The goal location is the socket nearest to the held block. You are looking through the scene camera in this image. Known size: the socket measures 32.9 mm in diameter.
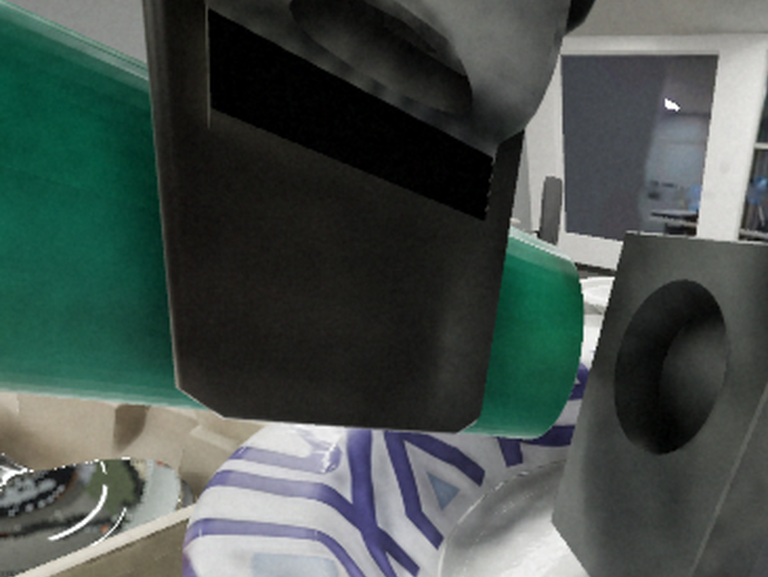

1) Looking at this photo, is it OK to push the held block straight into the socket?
No. Shift the held block 2 mm up in the image and 4 mm closer to the camera. Then push it straight in.
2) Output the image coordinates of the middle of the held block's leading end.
[538, 347]
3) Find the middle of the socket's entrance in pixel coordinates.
[661, 369]
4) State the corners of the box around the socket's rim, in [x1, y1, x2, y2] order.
[613, 279, 727, 454]
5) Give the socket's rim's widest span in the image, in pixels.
178 px
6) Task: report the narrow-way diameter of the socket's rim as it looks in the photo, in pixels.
108 px
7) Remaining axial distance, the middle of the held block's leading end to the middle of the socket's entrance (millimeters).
22 mm
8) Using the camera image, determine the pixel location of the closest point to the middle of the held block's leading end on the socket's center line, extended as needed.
[550, 339]
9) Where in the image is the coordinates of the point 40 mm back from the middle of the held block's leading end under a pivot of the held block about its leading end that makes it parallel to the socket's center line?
[137, 247]
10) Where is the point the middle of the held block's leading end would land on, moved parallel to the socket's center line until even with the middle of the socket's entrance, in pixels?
[647, 374]
